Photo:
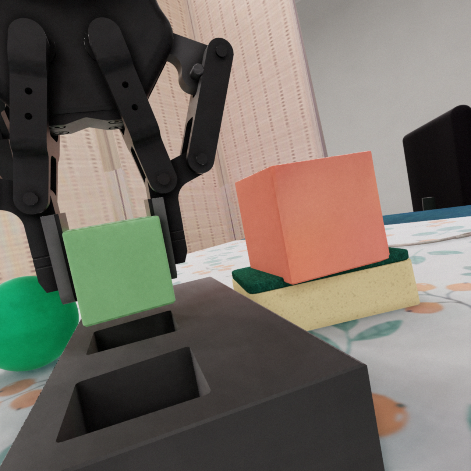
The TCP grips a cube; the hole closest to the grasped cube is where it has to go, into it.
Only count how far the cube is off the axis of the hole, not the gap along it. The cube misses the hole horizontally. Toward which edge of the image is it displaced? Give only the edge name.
left
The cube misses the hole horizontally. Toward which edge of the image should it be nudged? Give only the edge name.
right
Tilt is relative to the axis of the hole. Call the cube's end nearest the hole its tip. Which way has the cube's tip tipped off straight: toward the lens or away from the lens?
Away from the lens, by 3°.
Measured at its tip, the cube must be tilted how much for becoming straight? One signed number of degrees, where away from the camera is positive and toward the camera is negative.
-3°
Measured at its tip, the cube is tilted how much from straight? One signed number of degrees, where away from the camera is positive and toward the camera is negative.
+3°
